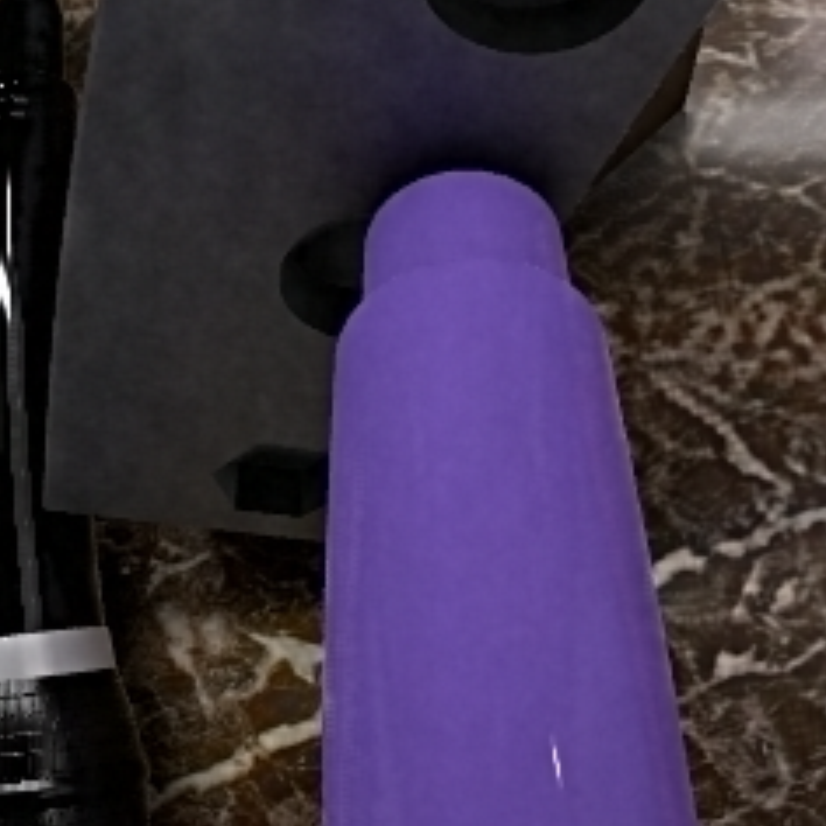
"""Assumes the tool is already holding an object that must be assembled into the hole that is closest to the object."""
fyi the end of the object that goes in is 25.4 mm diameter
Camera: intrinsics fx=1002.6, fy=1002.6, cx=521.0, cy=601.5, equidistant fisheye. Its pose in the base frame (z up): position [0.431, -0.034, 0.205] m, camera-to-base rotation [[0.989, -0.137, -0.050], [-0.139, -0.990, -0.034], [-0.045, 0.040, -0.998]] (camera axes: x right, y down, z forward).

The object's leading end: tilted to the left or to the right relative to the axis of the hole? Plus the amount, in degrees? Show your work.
Leading end at (462, 243)
50 mm back along its center line: (487, 574)
If it were straight, that would be at (498, 590)
The difference has a component of 10.6 px to the left
At about 9.93 px/mm, that's 10.6 / 9.93 = 1.1 mm
Its back end leans asin(1.1 / 50) = 1° that way, so its leading end points to the right
Answer: 1 degree right
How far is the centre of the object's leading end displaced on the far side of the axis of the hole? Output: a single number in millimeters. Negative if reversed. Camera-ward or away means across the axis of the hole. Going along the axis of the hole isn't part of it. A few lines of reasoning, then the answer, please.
Leading end at (462, 243), hole at (372, 281)
Gap along the axis ≈ 4.0 mm
Pushed straight in, it lands at (460, 222)
Its miss has a component of 53.0 px nearer to the camera
Scale that way ≈ 5.17 px/mm
Offset = 53.0 / 5.17 = 10.3 mm
Answer: -10.3
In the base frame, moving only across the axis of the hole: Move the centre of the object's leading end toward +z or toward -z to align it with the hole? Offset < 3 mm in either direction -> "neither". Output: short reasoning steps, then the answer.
Move to the right ≈ -12.4 mm, along [0.99, -0.07, -0.13]
Move further from the camera ≈ 10.3 mm, along [-0.15, -0.45, -0.88]
z: -12.4 × -0.13 + 10.3 × -0.88 = -7.5 mm
Answer: -z
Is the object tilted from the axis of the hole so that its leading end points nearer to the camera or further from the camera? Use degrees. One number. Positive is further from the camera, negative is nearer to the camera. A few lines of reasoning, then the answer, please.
If it were straight, the object would be seen about 44° from end-on
It's seen about 40° from end-on
Its back end leans 44 - 40 = 4° nearer to the camera, so its leading end points further from the camera
Answer: 4
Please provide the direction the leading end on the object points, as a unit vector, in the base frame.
[0.01, 0.86, -0.52]
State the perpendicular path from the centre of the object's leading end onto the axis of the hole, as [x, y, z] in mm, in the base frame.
[-13.8, -3.8, -7.4]
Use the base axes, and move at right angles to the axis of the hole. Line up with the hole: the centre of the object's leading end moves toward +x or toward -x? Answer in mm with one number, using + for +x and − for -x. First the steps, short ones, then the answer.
Move to the right ≈ -12.4 mm, along [0.99, -0.07, -0.13]
Move further from the camera ≈ 10.3 mm, along [-0.15, -0.45, -0.88]
x: -12.4 × 0.99 + 10.3 × -0.15 = -13.8 mm
Answer: -13.8
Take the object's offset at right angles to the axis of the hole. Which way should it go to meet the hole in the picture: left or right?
Left
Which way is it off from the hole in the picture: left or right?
Right
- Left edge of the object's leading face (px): (365, 248)
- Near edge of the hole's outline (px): (365, 213)
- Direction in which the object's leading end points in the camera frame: [-0.08, -0.87, 0.49]
